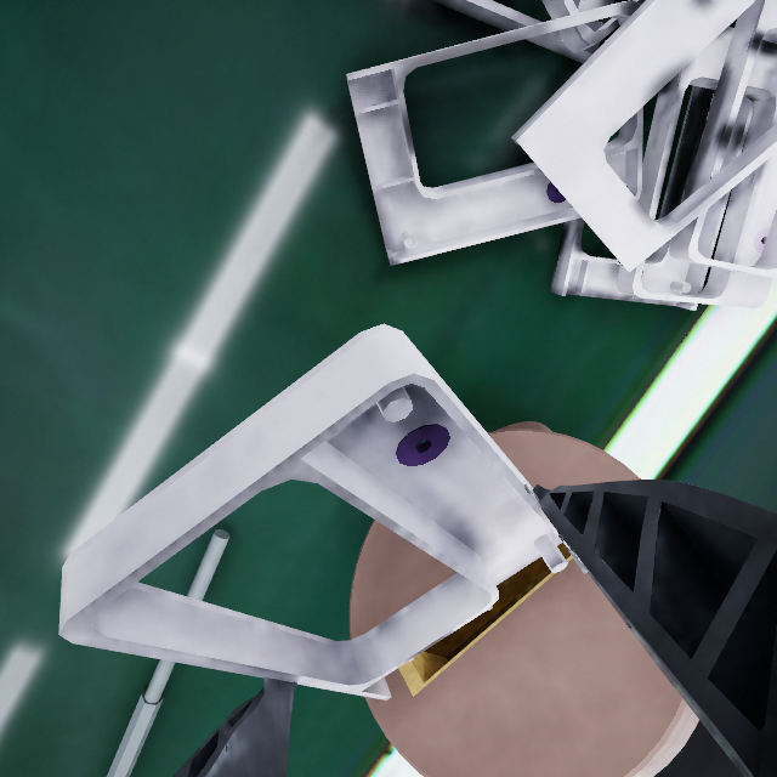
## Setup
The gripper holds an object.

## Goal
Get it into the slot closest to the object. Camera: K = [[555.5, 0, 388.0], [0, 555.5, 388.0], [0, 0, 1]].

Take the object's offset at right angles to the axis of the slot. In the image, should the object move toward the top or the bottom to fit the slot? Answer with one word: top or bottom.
top

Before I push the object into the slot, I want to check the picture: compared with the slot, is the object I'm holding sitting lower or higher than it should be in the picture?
lower

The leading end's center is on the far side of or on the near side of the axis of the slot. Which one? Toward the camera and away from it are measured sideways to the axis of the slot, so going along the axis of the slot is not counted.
near side

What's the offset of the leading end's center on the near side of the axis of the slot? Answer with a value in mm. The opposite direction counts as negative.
+3.5

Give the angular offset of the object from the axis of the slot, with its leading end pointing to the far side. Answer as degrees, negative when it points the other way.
0.0

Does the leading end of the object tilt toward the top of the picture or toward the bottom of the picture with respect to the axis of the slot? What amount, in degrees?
down, 1.3°

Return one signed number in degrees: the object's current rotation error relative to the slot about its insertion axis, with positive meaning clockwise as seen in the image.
7.5
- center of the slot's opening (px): [497, 590]
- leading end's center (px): [477, 616]
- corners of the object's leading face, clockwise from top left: [372, 660], [569, 531], [594, 567], [386, 700]
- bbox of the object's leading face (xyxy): [372, 531, 594, 700]
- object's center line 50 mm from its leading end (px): [381, 565]
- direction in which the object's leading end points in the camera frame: [0.49, 0.49, 0.72]
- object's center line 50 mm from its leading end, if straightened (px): [378, 571]
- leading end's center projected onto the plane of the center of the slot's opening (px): [496, 625]
